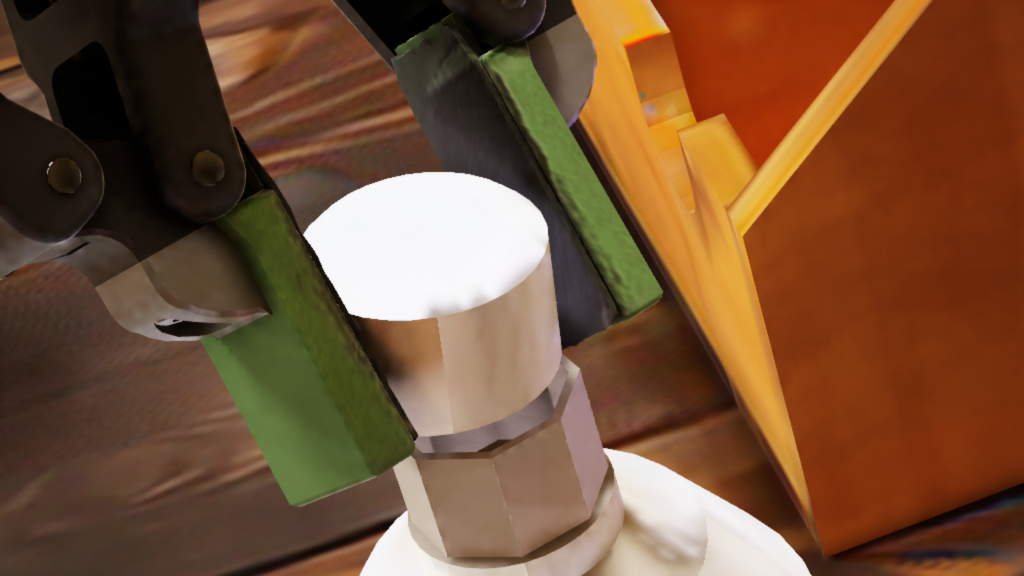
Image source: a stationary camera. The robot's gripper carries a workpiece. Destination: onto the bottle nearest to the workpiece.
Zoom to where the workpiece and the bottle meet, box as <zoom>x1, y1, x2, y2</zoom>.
<zoom>160, 76, 660, 576</zoom>
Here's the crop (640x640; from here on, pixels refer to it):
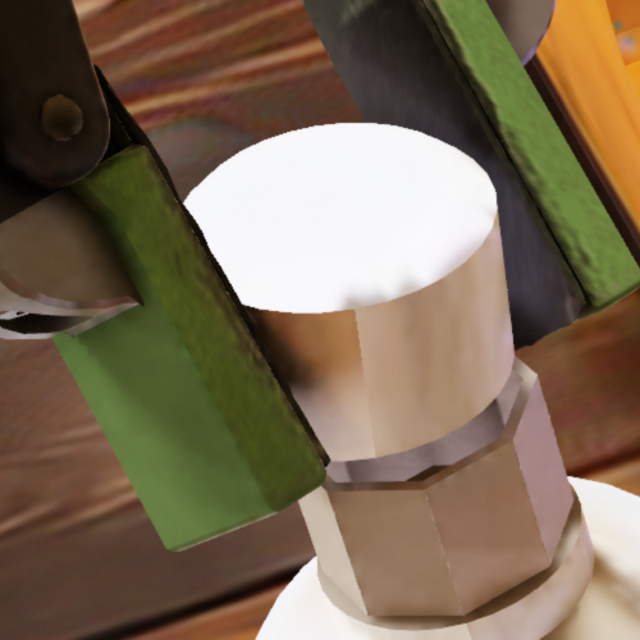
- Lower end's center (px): (355, 365)
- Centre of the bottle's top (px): (408, 408)
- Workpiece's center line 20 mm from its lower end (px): (332, 204)
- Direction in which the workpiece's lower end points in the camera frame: [0.10, 0.82, 0.56]
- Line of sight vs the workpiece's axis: 55°
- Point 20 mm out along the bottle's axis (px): (360, 256)
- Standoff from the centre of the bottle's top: 6 mm
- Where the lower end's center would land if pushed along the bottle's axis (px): (370, 411)
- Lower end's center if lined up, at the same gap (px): (393, 362)
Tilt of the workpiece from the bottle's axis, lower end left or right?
Left
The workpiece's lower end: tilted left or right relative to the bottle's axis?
Left
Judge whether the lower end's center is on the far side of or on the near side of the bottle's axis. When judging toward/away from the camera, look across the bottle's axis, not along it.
Far side
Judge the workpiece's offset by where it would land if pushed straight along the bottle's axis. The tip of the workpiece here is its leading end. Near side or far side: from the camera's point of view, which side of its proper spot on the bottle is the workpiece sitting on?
Far side
